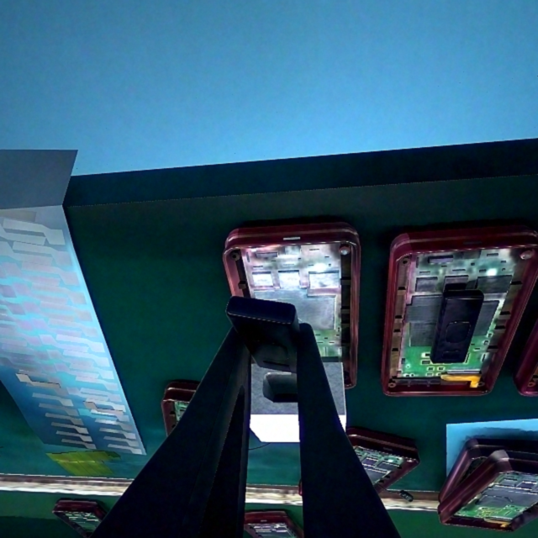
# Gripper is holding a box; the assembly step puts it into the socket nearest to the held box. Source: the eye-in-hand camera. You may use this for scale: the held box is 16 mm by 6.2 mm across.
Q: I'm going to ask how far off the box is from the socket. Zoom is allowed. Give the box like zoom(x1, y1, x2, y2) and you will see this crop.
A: zoom(210, 210, 430, 430)
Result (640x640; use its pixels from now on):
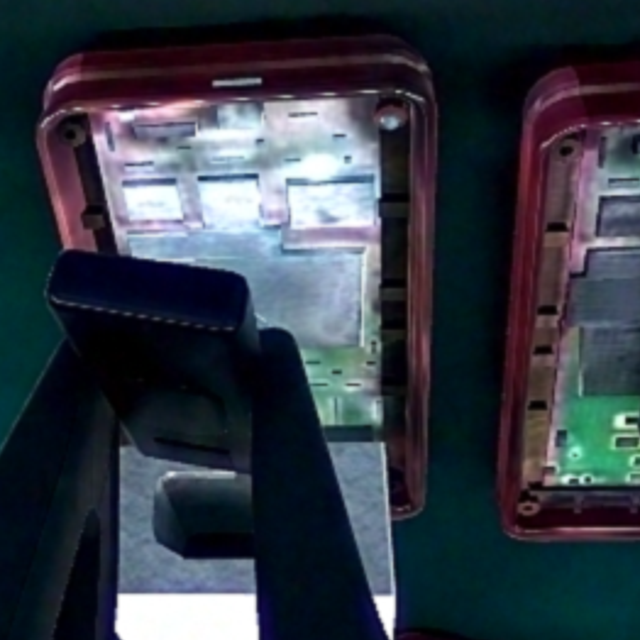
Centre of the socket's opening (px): (233, 513)
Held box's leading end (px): (208, 446)
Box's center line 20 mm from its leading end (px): (185, 390)
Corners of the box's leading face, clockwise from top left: (145, 411), (282, 434), (274, 482), (134, 457)
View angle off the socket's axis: 18.3°
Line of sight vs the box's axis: 16.3°
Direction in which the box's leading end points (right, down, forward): [0.14, 0.48, 0.86]
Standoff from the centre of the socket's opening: 23.5 mm
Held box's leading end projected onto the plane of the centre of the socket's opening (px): (229, 511)
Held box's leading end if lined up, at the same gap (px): (212, 448)
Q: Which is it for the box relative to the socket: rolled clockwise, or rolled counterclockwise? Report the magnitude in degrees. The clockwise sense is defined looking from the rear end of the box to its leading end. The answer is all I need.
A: 10.6° clockwise
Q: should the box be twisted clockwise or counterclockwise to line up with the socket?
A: counterclockwise
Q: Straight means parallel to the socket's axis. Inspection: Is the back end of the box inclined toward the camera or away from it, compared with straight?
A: The back end is inclined 5.5° toward the camera.
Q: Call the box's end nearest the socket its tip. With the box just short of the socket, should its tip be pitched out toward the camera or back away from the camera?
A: Out toward the camera
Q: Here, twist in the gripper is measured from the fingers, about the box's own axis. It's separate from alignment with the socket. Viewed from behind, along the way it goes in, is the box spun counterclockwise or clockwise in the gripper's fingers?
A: clockwise
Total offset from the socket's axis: 0.5 mm
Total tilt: 5.6°
